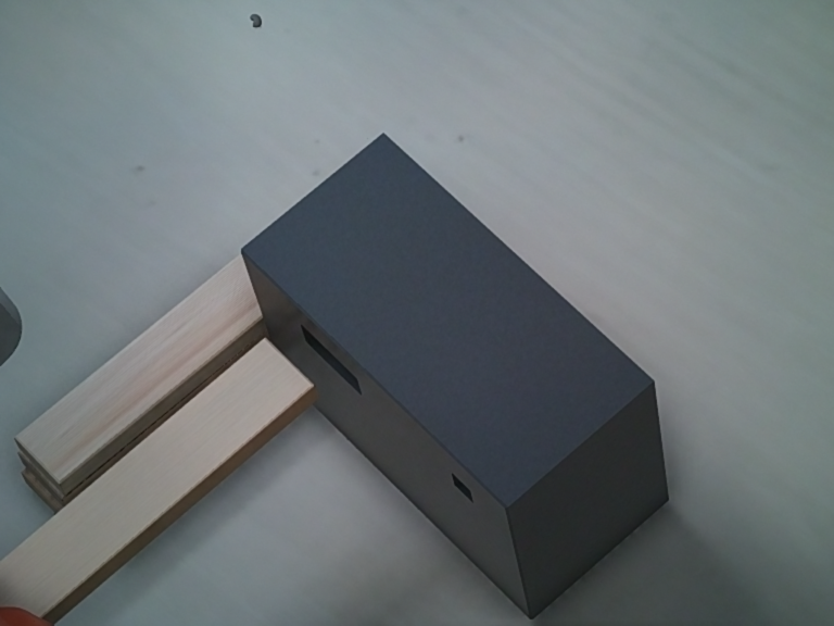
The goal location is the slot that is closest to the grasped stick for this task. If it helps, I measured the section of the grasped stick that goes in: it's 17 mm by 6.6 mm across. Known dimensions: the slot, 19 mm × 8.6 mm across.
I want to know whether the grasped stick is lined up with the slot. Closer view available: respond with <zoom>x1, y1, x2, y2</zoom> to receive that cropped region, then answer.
<zoom>20, 230, 370, 580</zoom>
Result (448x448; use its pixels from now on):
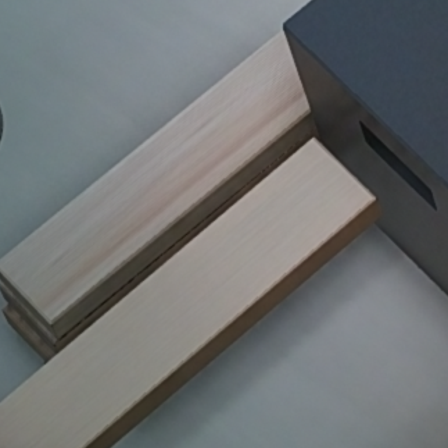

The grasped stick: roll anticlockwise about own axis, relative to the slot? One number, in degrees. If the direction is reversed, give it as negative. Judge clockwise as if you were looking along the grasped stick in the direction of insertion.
1

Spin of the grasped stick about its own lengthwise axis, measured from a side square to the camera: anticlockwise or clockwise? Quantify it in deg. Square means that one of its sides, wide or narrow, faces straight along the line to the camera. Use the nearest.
Anticlockwise, 28°

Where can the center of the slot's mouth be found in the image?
(398, 166)

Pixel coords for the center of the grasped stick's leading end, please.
(349, 175)

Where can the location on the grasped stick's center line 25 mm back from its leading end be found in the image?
(236, 270)

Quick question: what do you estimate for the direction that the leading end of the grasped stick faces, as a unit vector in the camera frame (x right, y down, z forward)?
[0.74, -0.63, 0.22]

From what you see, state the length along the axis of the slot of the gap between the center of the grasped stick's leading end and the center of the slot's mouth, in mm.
7.4 mm

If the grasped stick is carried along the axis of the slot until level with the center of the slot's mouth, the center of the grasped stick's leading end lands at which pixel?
(382, 147)

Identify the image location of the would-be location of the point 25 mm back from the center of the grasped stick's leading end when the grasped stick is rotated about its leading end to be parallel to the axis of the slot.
(236, 269)

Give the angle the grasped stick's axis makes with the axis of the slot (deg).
1°
